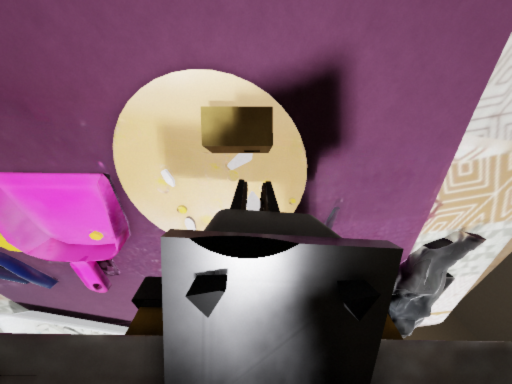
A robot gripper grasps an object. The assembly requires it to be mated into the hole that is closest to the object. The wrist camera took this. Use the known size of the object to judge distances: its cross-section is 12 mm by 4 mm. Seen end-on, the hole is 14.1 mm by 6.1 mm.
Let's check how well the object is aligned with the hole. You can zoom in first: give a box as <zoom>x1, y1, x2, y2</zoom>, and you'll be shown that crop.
<zoom>210, 130, 310, 230</zoom>
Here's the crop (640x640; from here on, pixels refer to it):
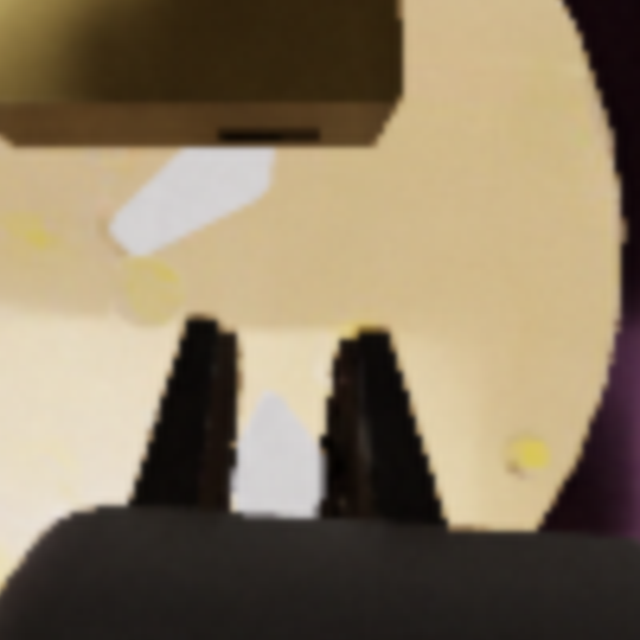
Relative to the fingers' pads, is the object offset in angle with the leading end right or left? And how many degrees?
6 deg left
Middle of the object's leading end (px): (271, 391)
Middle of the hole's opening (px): (270, 135)
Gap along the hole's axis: 34.6 mm
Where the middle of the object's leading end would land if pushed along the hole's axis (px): (268, 121)
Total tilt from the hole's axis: 2 deg
